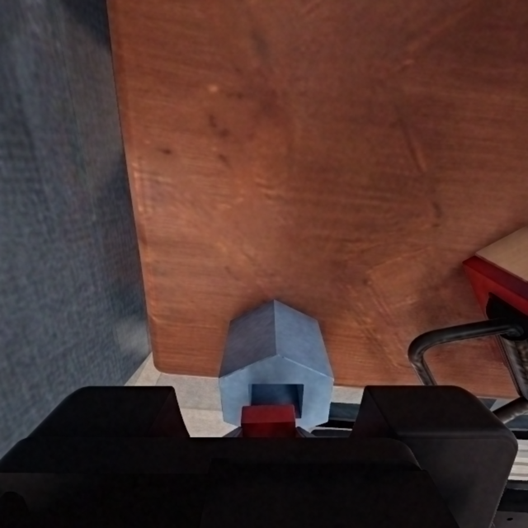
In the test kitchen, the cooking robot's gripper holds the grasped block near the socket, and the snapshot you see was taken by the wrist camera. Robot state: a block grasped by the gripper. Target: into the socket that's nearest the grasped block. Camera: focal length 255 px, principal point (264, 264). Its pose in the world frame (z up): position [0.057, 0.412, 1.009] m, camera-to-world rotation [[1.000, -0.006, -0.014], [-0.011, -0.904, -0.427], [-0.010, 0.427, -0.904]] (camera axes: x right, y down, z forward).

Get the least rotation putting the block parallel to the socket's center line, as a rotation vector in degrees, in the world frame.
[0, 0, 0]
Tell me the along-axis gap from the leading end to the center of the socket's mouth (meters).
0.0058
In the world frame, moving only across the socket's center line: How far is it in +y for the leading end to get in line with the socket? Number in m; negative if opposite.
0.0079
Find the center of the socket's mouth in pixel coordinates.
(275, 402)
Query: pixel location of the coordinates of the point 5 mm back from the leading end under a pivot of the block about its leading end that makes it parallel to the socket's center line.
(269, 429)
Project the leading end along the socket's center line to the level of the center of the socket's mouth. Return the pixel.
(269, 410)
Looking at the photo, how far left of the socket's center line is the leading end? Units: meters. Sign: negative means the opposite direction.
0.0041
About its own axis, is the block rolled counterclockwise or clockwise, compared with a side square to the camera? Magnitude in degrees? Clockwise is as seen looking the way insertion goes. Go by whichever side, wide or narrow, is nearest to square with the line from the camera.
2.7° counterclockwise
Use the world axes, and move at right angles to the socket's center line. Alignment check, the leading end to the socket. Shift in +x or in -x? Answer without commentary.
+x
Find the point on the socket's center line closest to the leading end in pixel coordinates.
(276, 411)
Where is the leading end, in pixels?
(269, 420)
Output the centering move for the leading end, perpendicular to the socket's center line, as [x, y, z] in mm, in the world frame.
[3.9, 7.9, 0.0]
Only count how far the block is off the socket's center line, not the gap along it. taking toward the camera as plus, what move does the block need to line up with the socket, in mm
+7.9 mm
